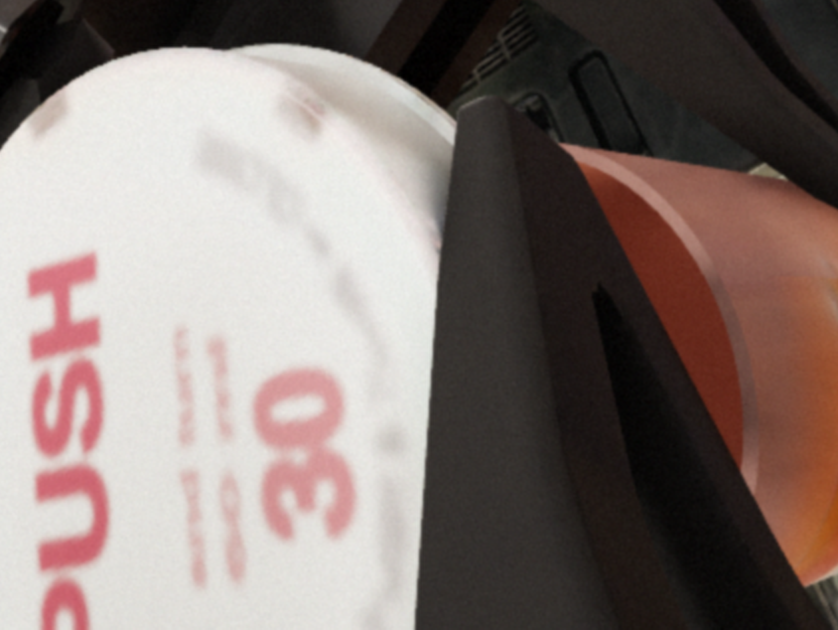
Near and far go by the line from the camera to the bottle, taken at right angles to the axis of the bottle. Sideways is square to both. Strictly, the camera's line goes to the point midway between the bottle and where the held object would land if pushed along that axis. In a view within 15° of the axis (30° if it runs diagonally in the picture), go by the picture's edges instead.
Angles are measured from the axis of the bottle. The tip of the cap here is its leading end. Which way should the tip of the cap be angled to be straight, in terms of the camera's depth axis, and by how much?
Toward the camera, 12.6°
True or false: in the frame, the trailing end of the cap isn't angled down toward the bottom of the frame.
False
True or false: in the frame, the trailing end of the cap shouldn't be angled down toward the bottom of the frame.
True
